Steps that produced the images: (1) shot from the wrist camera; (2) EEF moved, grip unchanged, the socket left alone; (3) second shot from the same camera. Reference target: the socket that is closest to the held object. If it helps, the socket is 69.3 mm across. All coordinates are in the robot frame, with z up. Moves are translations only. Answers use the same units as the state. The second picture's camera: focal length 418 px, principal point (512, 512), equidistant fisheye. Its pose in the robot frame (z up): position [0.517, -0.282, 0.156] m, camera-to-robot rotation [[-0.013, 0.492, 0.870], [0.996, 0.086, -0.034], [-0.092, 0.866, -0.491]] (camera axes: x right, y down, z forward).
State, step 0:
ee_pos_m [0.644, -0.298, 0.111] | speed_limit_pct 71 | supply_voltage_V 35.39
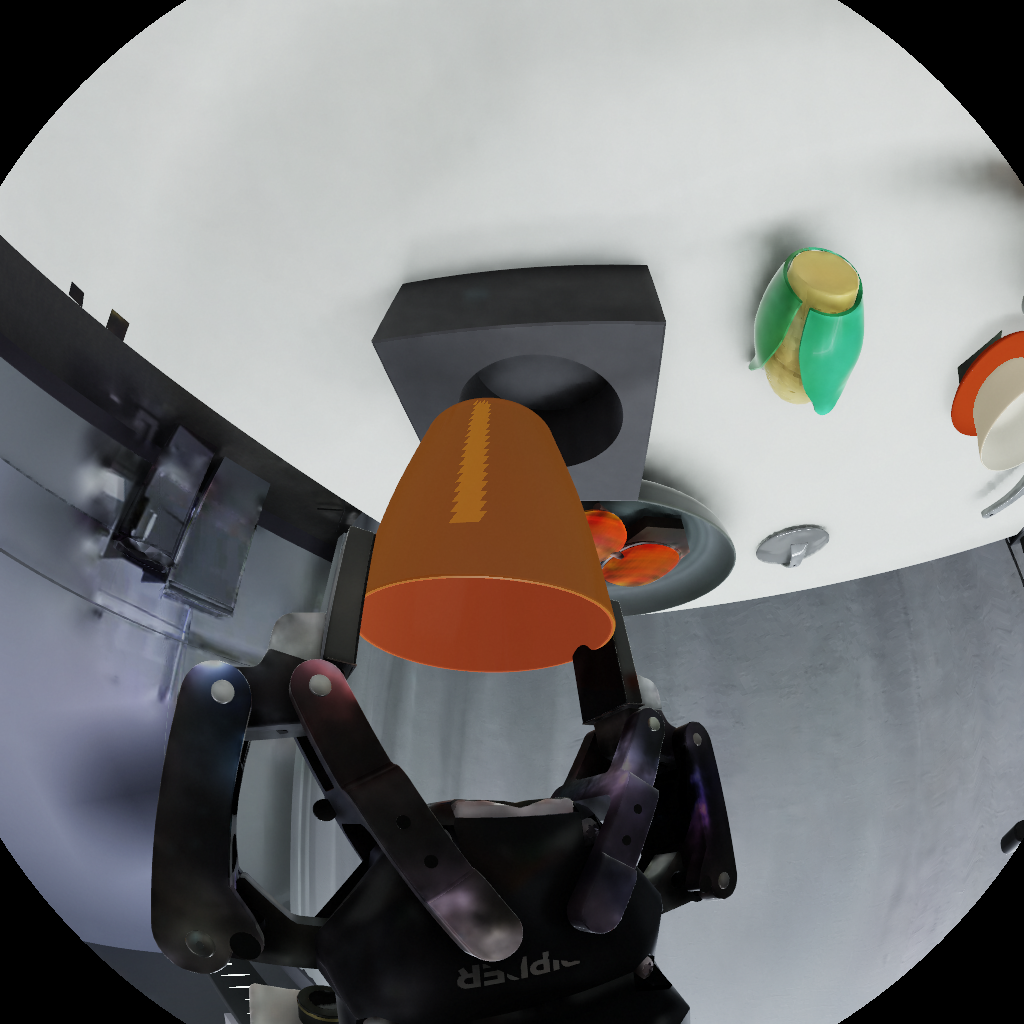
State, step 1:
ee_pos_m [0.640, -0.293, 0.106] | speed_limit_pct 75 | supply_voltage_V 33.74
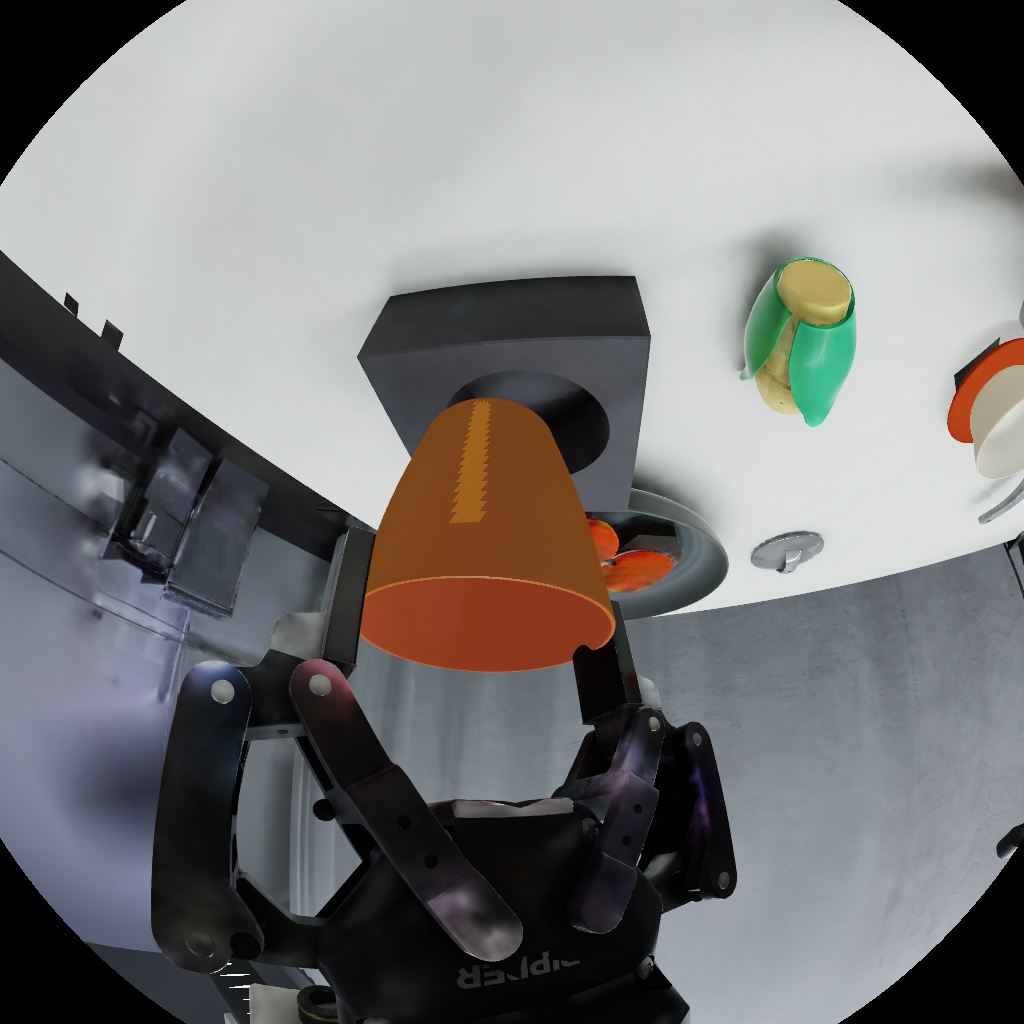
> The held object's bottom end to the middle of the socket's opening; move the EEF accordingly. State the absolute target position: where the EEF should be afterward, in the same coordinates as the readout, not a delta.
[0.641, -0.279, 0.097]

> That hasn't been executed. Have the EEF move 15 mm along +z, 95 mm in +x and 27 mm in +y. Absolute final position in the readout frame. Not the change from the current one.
[0.735, -0.266, 0.121]
